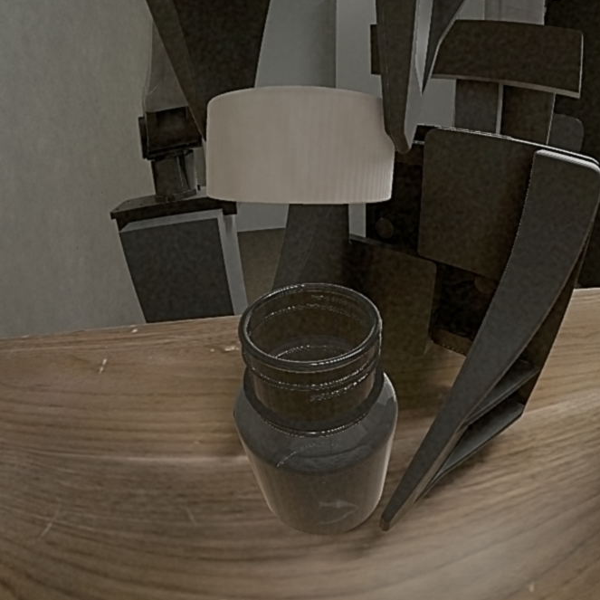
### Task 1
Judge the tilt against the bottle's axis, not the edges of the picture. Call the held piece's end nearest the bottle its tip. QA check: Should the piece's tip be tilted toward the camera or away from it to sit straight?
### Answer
The tip should be tilted 8° away from the camera.
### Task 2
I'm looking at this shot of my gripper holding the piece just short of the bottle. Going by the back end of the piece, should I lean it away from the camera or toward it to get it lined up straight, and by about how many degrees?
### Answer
Toward the camera, 8°
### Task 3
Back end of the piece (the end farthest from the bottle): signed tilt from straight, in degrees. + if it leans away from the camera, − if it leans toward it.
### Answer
8°
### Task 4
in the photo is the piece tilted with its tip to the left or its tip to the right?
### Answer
left
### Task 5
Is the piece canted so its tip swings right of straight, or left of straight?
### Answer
Left
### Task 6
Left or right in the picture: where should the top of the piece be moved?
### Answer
Left
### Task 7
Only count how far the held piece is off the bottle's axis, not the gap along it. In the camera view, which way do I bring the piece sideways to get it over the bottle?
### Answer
To the right
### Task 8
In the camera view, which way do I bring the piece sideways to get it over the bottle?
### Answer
To the right
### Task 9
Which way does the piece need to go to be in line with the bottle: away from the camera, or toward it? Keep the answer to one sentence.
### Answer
It needs to go toward the camera.
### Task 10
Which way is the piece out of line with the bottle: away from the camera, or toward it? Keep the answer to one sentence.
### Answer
It is out of line away from the camera.
